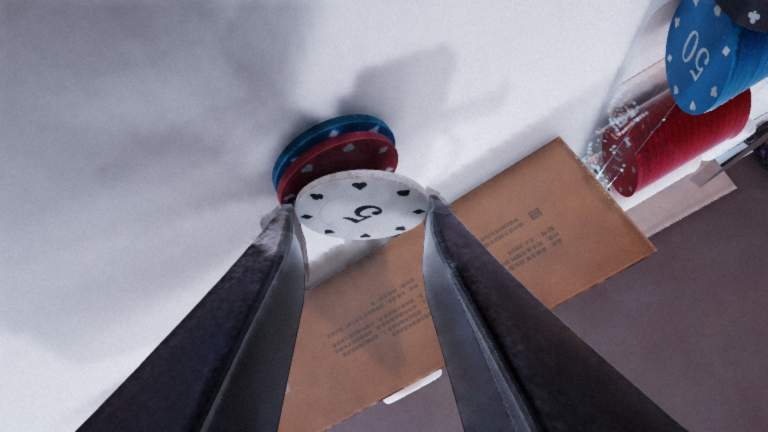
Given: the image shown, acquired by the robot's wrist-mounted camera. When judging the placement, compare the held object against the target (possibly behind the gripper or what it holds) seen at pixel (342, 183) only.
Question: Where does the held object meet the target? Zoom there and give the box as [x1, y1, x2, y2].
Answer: [220, 80, 490, 350]
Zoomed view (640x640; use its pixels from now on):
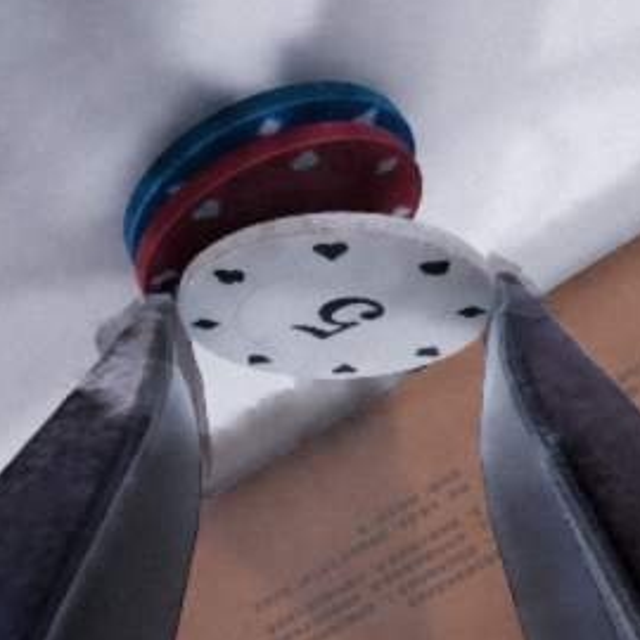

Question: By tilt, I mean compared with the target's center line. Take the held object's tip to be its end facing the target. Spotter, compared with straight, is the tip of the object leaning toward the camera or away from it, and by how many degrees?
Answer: Away from the camera, 5°

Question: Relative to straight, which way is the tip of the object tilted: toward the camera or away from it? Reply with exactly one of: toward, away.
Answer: away

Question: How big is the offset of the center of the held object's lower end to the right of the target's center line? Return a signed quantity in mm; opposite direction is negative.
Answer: +2.5

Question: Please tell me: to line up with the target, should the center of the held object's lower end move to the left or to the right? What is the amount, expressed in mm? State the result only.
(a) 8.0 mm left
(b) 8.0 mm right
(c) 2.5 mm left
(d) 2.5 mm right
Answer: c

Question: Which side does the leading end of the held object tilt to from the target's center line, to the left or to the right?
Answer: right

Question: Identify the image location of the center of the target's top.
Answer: [290, 246]

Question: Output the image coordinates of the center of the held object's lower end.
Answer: [339, 297]

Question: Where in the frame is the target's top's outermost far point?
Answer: [321, 304]

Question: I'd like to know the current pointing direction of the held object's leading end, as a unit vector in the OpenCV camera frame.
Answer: [-0.05, -0.90, 0.44]

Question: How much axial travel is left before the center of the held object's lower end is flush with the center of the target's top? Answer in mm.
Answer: 9.8 mm

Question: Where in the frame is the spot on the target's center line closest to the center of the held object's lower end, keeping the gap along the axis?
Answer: [321, 307]
